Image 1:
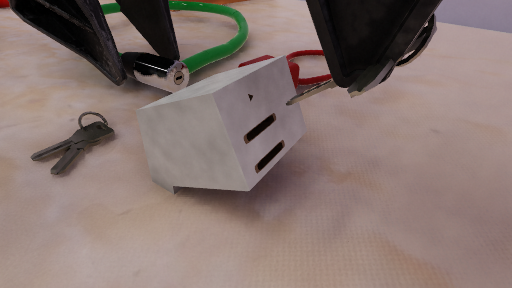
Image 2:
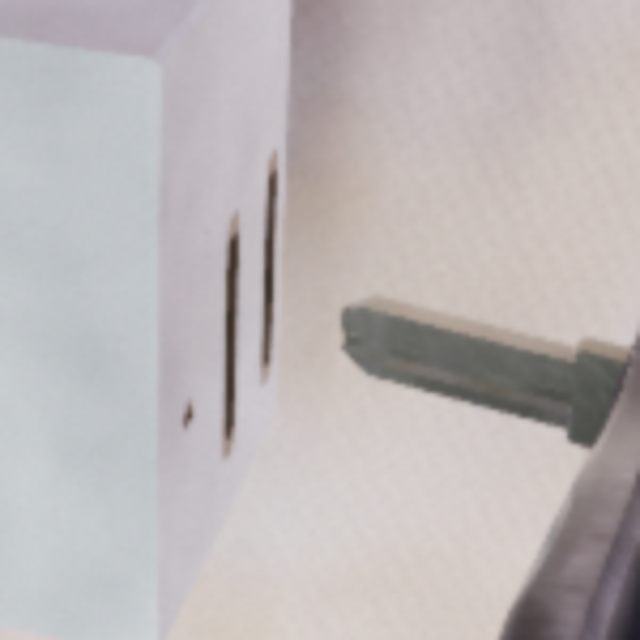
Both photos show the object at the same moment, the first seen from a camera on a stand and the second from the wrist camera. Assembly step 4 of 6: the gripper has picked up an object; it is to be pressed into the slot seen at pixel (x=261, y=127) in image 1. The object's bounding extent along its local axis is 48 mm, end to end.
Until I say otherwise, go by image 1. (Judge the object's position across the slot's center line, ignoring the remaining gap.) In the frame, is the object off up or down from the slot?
up
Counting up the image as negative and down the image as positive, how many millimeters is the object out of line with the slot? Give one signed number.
-7.3 mm
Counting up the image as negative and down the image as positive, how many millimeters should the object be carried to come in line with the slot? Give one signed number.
+7.3 mm
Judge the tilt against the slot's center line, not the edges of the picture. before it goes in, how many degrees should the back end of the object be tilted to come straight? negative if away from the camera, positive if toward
-4°
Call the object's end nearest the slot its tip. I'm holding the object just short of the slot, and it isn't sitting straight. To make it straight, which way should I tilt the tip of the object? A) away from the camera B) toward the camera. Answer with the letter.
B
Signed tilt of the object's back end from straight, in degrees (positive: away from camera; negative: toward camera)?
-4°
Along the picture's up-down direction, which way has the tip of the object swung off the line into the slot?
Downward
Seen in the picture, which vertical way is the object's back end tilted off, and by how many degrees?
Up, 13°
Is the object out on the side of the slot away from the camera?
Yes
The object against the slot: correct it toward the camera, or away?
toward the camera
